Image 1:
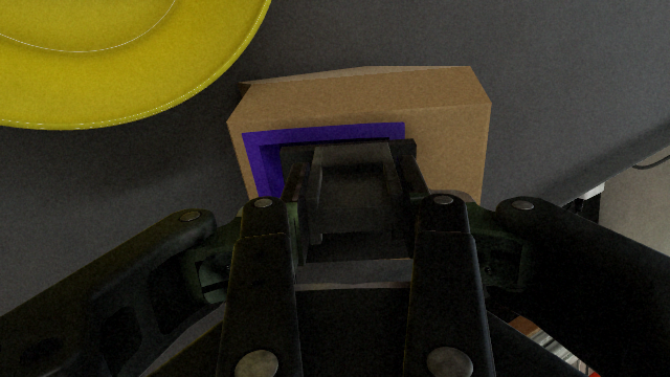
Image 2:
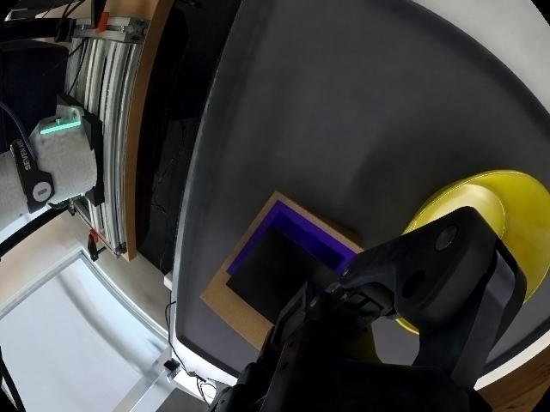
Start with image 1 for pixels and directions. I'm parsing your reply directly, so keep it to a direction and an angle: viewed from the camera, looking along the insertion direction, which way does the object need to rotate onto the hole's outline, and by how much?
counterclockwise 1.8°
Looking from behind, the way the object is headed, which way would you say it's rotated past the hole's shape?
Clockwise.
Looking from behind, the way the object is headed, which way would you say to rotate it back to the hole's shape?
Counterclockwise.
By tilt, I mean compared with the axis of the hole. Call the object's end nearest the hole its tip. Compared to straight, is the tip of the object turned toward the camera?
No
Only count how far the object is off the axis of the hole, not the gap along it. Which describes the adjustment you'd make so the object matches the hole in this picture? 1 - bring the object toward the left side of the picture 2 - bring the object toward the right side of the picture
1
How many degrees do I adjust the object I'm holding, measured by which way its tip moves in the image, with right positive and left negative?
2.4°
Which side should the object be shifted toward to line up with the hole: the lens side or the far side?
the far side
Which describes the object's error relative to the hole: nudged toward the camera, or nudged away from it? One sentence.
It's nudged toward the camera.
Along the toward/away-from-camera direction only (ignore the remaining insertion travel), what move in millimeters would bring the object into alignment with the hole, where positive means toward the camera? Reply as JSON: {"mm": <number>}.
{"mm": -5}
